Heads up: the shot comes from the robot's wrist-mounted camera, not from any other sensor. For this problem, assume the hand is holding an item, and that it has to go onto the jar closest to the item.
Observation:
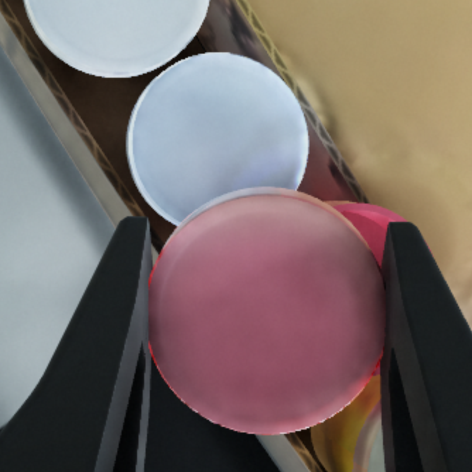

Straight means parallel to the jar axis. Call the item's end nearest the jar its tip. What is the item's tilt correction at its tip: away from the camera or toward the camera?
The tip needs 12° toward the camera.
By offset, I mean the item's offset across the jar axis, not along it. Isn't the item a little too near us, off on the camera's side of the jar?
Yes
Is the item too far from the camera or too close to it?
Too close to the camera, by 16 mm.
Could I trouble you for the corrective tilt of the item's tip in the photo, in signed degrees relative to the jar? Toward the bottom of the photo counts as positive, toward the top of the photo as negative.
+10°
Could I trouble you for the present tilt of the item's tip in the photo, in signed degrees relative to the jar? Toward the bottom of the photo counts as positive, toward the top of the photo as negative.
-10°
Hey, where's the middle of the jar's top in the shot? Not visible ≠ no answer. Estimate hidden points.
(357, 290)
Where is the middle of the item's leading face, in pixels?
(265, 302)
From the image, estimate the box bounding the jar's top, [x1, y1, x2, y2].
[272, 204, 439, 378]
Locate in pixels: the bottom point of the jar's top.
(341, 377)
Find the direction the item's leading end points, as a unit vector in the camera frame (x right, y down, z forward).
[0.05, -0.09, 0.99]
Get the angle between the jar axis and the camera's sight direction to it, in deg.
18°
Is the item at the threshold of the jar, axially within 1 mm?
No
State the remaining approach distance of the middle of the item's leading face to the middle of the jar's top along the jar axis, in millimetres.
13 mm
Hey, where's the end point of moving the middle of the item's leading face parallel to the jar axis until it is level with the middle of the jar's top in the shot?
(244, 297)
